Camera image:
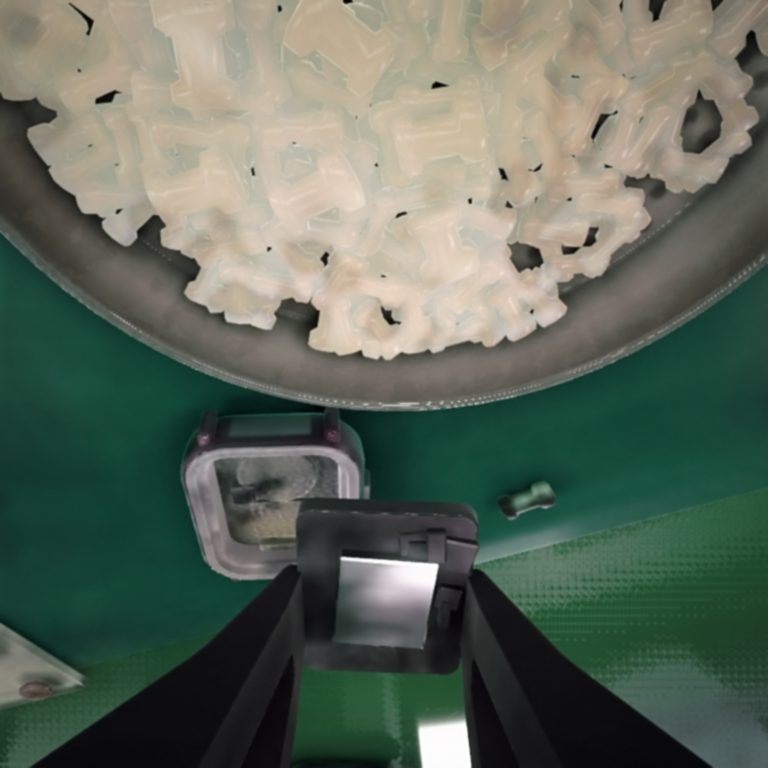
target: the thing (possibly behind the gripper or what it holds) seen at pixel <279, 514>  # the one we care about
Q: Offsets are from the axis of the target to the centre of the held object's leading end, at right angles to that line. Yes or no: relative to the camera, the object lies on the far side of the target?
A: No

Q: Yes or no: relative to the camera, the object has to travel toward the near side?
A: No

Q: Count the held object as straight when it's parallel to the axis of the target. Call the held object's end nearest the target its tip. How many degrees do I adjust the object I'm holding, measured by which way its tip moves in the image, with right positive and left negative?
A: -6°

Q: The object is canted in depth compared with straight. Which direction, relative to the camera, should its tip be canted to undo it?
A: Toward the camera

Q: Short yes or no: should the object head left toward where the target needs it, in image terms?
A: Yes

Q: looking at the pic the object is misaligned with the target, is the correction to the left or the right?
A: to the left
